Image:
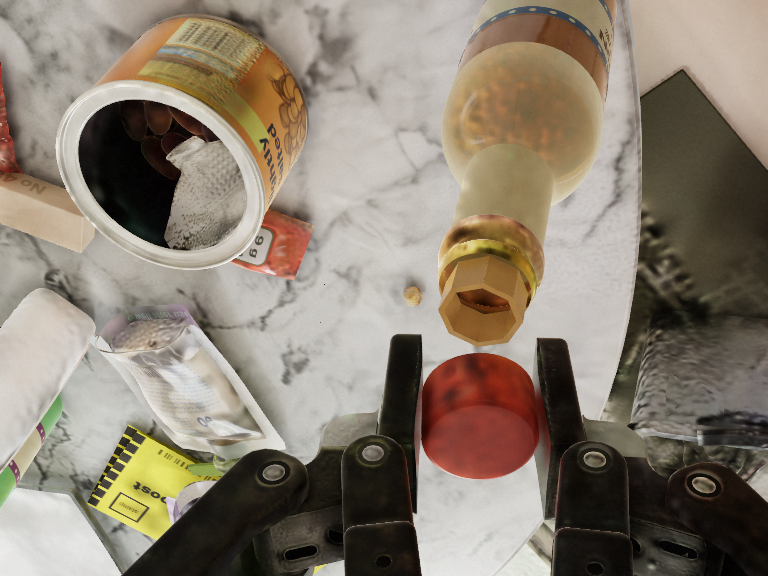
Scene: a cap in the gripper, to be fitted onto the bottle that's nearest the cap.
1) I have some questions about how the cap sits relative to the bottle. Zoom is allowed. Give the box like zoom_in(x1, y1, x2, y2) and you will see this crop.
zoom_in(390, 230, 650, 490)
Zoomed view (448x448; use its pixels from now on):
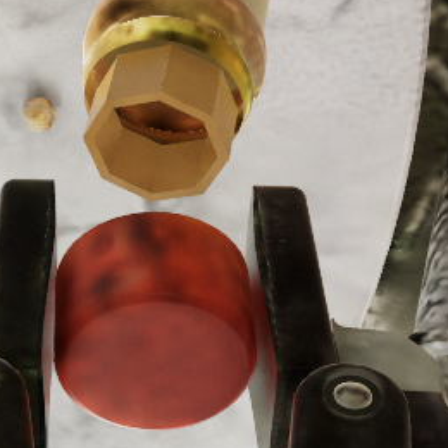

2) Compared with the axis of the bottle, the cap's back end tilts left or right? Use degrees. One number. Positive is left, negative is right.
-11

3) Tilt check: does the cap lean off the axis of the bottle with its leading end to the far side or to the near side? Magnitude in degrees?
far side, 3°
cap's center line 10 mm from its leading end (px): [155, 342]

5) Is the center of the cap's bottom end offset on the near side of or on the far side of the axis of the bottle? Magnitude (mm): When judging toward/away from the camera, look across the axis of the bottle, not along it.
far side, 3.7 mm
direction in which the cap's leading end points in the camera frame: [0.03, -0.62, 0.78]
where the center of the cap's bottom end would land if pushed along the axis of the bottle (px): [175, 173]
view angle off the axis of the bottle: 42°
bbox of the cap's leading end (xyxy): [55, 211, 248, 350]
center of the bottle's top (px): [155, 148]
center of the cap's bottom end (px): [151, 283]
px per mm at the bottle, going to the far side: 5.6
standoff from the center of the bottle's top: 20.7 mm
